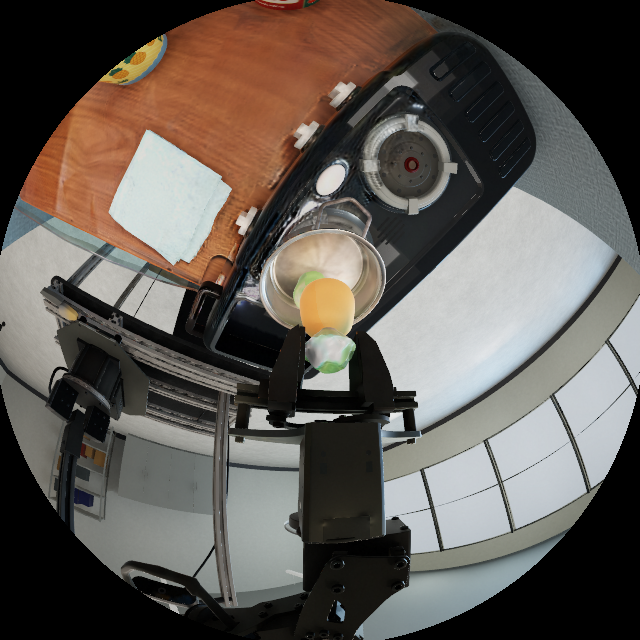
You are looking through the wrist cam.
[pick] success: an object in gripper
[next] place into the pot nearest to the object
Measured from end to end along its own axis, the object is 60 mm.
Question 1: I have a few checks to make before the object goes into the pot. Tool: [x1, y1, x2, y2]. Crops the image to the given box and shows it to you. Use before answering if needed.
[150, 130, 400, 380]
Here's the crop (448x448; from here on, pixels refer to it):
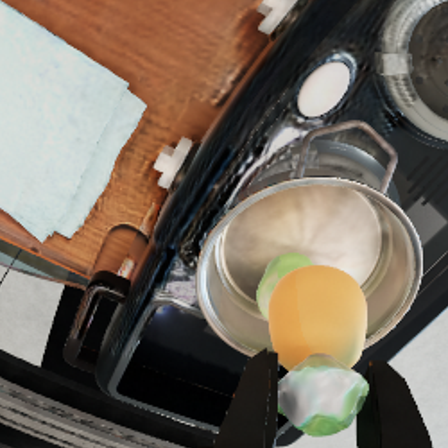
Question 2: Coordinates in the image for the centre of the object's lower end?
[317, 298]
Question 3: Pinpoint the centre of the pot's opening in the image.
[313, 286]
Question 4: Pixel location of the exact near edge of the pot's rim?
[287, 187]
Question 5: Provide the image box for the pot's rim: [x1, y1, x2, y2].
[202, 183, 418, 362]
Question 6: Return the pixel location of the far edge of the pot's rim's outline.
[331, 358]
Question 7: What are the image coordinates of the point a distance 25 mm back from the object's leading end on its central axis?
[318, 344]
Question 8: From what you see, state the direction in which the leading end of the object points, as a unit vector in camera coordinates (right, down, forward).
[0.00, -0.75, 0.66]
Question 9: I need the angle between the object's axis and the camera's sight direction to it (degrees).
43
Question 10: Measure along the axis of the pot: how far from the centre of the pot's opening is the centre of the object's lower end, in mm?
9.4 mm
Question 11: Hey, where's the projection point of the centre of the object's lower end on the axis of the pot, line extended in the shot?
[316, 300]
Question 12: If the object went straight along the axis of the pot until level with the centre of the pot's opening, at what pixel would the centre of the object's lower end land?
[313, 284]
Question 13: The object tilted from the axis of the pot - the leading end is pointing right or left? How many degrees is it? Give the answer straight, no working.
8 deg right
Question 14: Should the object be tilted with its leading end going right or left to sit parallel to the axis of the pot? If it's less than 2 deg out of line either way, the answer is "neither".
Left
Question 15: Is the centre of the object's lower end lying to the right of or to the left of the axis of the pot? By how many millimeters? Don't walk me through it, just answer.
0.3 mm right
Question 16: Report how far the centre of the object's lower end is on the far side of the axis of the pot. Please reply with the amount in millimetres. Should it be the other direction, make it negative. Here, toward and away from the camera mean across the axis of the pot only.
-1.0
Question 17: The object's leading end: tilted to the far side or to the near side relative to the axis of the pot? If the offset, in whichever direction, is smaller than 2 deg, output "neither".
Near side
